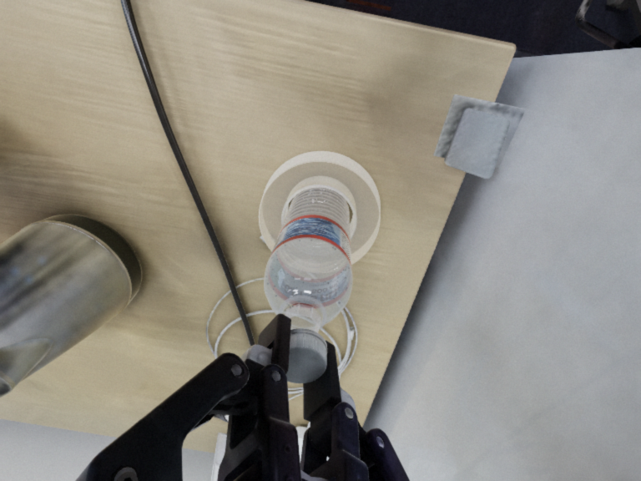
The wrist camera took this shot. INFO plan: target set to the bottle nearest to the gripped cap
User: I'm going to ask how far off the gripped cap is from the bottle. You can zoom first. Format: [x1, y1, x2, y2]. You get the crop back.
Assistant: [250, 280, 360, 390]
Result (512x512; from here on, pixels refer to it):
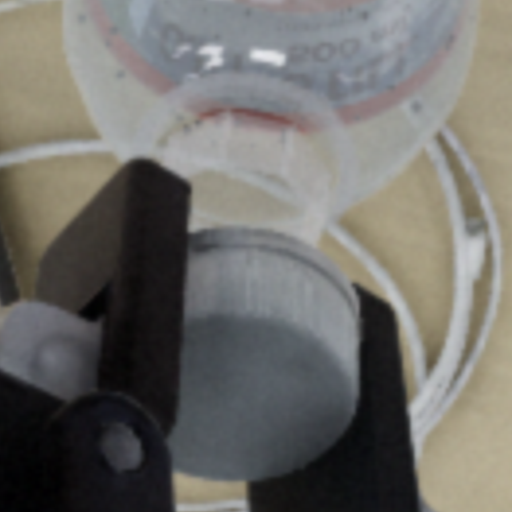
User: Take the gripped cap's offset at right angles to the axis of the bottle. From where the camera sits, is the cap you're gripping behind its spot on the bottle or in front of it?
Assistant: In front
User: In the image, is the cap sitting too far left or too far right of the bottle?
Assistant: Right
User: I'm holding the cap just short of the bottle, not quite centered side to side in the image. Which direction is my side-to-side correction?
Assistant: Leftward.
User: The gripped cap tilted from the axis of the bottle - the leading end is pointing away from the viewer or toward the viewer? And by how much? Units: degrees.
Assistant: 1 degree away
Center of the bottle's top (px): (235, 224)
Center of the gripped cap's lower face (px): (235, 317)
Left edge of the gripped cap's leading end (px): (111, 306)
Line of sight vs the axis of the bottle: 44 degrees
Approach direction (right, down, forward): [0.06, -0.47, 0.88]
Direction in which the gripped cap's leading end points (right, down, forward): [-0.03, -0.47, 0.88]
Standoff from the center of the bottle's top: 18.3 mm
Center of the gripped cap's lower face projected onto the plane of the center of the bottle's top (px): (252, 206)
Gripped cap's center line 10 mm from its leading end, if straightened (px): (225, 387)
